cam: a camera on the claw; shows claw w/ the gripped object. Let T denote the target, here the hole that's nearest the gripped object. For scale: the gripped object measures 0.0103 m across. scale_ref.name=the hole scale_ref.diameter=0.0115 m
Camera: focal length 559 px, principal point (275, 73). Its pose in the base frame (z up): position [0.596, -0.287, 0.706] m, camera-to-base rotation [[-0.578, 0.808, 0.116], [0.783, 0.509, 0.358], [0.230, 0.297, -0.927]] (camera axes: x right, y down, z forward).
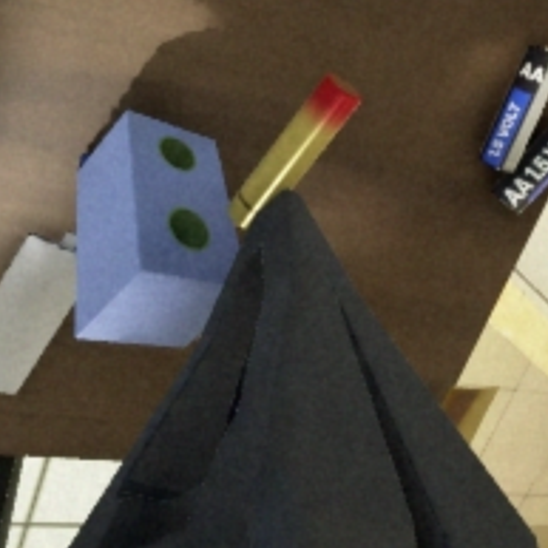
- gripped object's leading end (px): (241, 220)
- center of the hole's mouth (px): (189, 228)
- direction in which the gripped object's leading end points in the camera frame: [-0.56, 0.78, 0.27]
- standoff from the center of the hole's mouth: 11.2 mm
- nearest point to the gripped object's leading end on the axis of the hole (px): (214, 203)
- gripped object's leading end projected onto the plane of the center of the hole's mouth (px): (216, 244)
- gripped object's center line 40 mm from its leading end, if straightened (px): (346, 119)

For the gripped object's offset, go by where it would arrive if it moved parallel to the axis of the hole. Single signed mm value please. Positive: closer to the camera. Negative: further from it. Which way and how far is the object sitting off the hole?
-3.6

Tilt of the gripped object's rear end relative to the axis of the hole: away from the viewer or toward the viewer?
away

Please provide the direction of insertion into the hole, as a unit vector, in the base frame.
[0.95, 0.00, -0.30]

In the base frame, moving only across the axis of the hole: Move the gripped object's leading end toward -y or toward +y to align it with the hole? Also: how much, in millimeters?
-y, 8.7 mm

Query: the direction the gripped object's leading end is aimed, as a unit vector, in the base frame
[0.99, 0.06, -0.15]

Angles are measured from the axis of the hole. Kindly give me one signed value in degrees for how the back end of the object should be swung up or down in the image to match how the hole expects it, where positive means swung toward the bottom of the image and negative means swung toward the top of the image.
+7.3°

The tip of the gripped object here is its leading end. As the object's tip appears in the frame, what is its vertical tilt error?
Tip tilted down

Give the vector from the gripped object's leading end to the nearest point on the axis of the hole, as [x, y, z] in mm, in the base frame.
[-0.3, -8.7, -0.9]

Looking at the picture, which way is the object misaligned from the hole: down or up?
Down

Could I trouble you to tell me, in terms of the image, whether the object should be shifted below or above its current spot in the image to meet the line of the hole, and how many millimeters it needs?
Above, 7.9 mm
